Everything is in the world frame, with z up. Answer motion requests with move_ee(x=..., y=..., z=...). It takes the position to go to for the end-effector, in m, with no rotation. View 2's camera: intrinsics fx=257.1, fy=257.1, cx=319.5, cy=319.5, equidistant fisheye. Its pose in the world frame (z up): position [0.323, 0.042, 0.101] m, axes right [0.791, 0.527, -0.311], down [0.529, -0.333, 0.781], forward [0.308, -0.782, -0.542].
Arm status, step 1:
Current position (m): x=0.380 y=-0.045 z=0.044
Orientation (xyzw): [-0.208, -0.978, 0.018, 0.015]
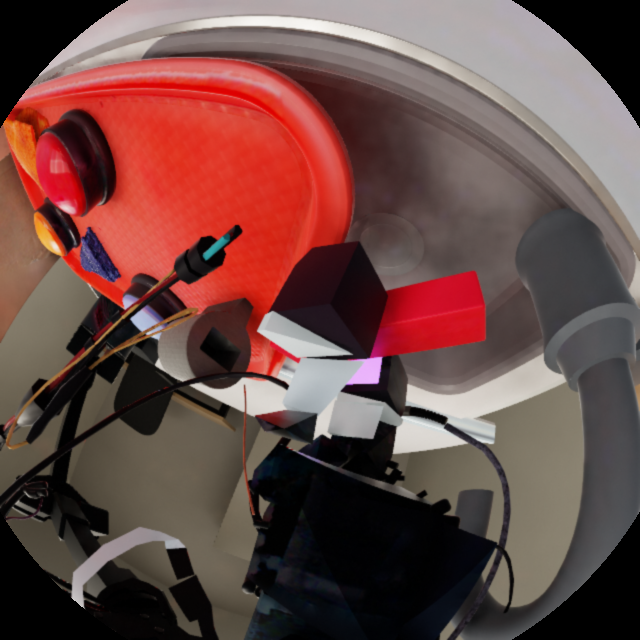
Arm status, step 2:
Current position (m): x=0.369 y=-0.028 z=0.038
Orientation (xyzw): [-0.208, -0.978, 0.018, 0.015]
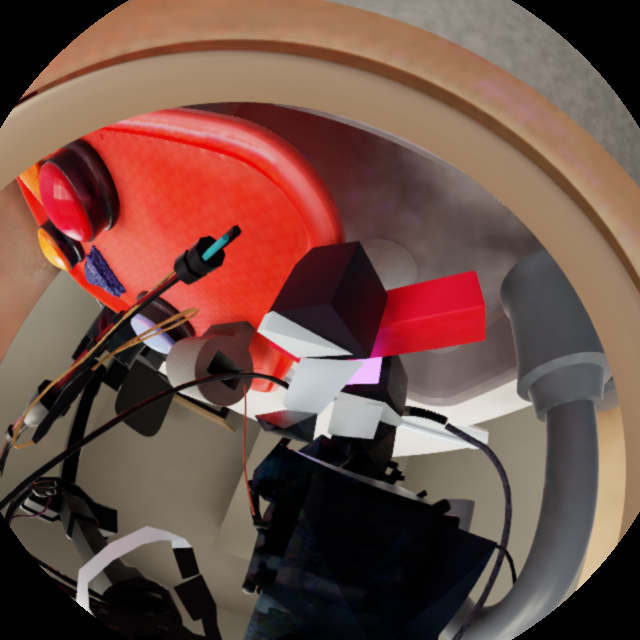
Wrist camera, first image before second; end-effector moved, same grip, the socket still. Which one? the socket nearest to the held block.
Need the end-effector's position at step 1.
x=0.380 y=-0.045 z=0.044
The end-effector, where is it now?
x=0.369 y=-0.028 z=0.038
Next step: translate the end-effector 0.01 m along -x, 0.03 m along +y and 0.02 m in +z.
move_ee(x=0.359, y=0.002, z=0.058)
